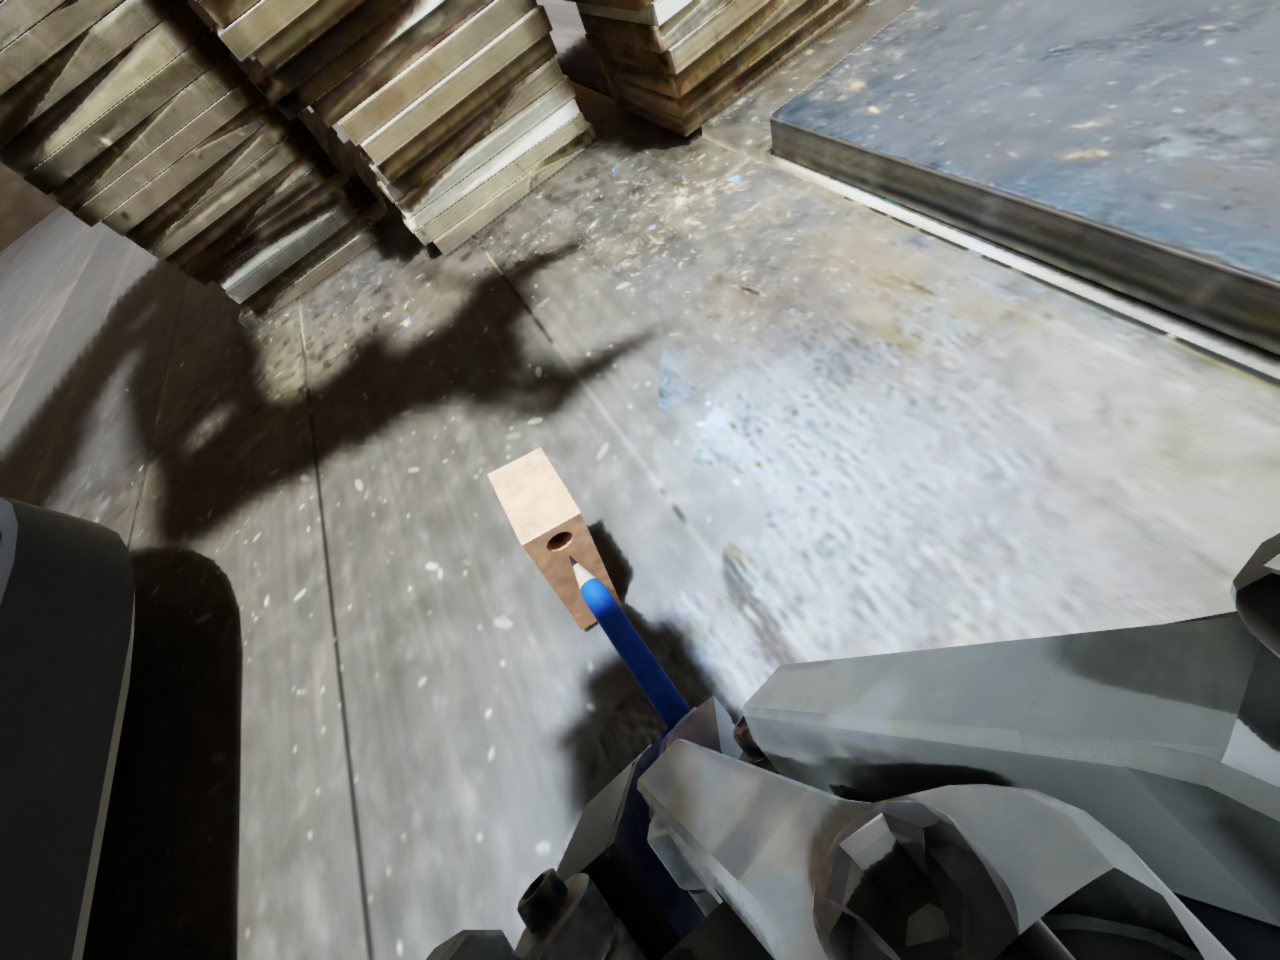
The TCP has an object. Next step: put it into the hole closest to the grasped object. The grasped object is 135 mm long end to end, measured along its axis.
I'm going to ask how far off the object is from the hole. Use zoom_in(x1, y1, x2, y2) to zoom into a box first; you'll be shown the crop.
zoom_in(510, 510, 630, 630)
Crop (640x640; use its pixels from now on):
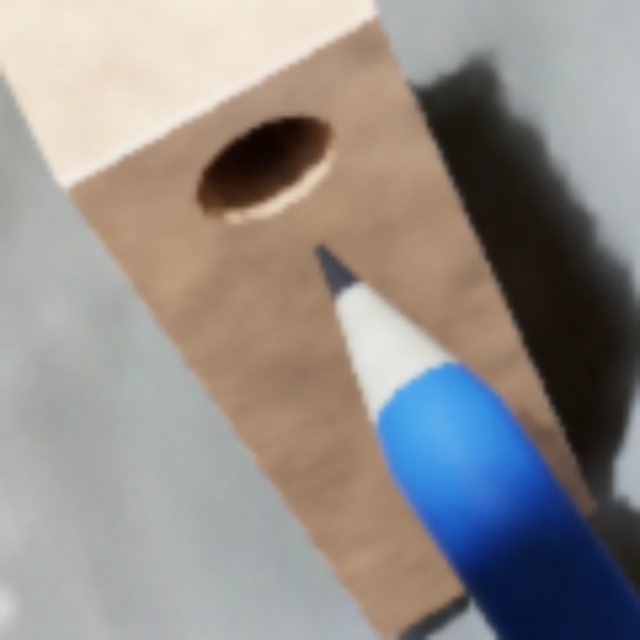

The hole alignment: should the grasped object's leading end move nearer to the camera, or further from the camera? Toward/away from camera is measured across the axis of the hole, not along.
Nearer

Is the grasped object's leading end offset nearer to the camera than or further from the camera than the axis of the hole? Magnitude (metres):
0.0097 m further

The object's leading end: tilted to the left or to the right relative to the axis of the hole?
Left

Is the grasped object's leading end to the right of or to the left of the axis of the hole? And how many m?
0.0004 m right

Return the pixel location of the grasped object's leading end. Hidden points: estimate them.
(318, 248)

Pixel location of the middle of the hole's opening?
(267, 169)

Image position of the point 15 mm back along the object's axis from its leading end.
(448, 440)

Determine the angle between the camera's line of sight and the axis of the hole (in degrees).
56

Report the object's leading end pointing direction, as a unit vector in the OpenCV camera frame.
[-0.57, -0.63, 0.53]

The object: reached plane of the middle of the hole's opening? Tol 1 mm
Yes

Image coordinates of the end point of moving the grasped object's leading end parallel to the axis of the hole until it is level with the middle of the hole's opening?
(317, 246)

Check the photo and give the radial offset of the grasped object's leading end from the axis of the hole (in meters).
0.0097
